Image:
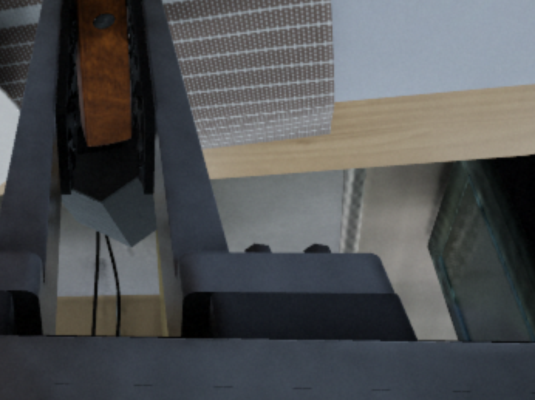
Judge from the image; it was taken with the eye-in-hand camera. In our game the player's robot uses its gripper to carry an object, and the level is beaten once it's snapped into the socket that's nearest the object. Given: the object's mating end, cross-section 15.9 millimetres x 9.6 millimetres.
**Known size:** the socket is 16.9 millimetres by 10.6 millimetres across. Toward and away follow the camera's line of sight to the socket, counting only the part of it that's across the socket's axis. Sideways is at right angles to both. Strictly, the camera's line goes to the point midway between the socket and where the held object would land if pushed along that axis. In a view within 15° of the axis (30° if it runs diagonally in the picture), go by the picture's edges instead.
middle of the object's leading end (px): (108, 132)
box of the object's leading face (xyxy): [83, 115, 131, 148]
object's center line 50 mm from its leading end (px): (102, 33)
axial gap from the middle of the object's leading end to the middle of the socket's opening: 5.0 mm
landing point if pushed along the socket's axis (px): (112, 140)
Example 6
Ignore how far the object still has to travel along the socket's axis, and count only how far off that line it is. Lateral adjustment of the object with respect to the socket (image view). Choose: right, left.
Left
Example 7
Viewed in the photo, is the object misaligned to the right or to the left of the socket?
Right
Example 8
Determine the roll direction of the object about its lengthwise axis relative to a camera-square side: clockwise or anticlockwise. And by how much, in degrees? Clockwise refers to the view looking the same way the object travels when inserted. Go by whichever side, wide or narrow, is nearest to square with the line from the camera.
anticlockwise, 11°
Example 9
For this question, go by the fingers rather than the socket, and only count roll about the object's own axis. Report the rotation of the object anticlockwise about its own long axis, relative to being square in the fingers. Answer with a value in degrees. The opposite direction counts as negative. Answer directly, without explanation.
12
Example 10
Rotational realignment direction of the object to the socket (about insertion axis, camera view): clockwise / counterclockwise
clockwise
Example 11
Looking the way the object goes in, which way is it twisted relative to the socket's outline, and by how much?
Counterclockwise, 13°
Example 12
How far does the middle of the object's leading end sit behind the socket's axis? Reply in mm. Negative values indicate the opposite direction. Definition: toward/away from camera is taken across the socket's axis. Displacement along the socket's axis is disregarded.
-3.4
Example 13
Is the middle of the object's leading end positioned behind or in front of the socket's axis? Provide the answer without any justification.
in front
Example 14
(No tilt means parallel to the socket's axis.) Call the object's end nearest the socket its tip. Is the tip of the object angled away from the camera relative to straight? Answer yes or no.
yes
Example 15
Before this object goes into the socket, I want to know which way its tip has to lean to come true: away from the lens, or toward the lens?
Toward the lens
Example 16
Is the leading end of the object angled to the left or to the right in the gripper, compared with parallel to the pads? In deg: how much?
right, 1°
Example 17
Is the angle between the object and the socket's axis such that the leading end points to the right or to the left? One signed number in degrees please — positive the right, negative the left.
-14
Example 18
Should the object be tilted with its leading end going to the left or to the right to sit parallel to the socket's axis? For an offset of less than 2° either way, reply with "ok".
right
